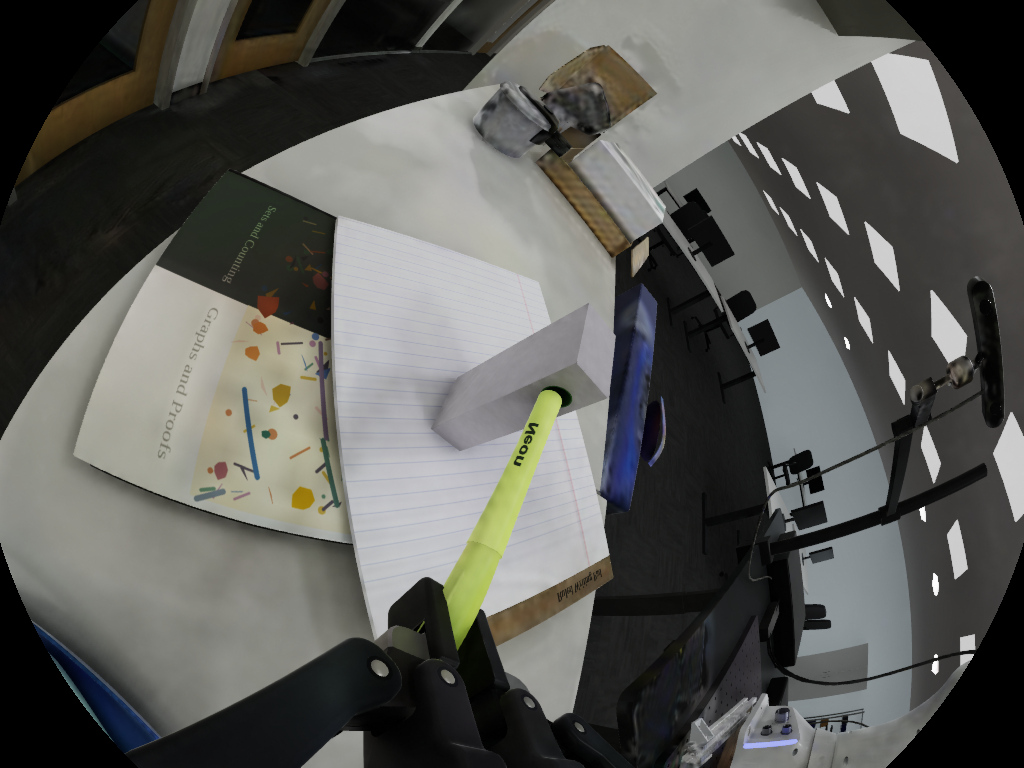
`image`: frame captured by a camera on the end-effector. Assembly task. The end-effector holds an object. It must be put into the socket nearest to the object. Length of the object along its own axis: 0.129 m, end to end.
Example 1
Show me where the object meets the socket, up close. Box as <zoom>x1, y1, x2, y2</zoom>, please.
<zoom>480, 340, 620, 480</zoom>
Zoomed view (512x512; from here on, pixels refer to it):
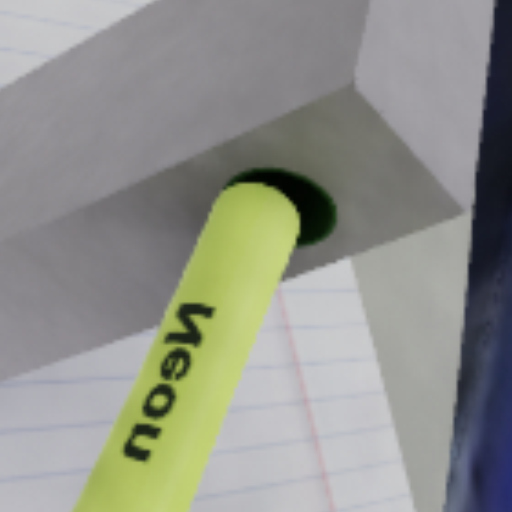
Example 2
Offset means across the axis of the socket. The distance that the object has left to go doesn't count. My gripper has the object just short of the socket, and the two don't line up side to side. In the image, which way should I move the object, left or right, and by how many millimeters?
Right, 2.1 mm
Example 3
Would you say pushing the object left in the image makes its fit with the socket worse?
Yes
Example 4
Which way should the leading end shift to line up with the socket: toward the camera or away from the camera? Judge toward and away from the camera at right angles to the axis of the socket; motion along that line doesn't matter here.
Away
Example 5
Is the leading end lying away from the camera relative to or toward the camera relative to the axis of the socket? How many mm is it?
Toward, 2.0 mm
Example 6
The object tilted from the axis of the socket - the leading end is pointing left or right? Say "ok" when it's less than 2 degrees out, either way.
Right
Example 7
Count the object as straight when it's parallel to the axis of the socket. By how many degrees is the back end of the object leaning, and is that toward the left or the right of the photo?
6°, toward the left.
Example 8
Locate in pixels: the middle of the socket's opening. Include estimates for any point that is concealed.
(279, 209)
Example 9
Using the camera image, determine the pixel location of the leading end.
(262, 206)
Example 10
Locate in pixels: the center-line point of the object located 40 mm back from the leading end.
(147, 465)
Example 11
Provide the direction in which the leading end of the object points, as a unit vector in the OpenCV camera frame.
[0.37, -0.66, 0.65]
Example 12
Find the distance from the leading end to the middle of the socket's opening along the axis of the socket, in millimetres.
2.1 mm
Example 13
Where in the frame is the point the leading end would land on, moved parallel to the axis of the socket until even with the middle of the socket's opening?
(265, 194)
